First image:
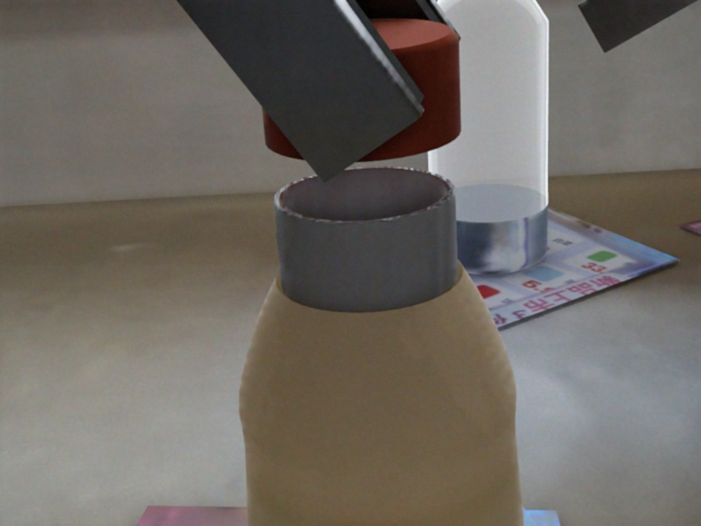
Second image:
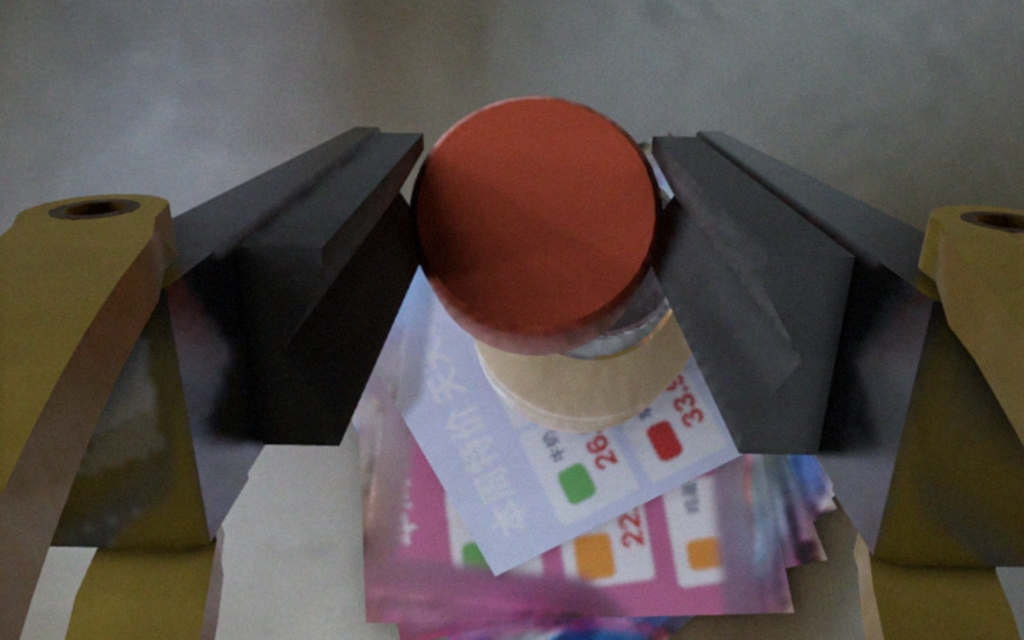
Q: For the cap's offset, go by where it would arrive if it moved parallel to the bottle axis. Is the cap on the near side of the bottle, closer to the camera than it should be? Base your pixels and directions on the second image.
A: Yes
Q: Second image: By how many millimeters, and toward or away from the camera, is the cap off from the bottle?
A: 3 mm toward the camera.
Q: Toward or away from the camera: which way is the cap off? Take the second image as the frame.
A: Toward the camera
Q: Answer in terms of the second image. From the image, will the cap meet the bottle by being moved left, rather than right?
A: No
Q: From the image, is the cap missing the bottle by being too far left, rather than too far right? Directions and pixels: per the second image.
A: Yes
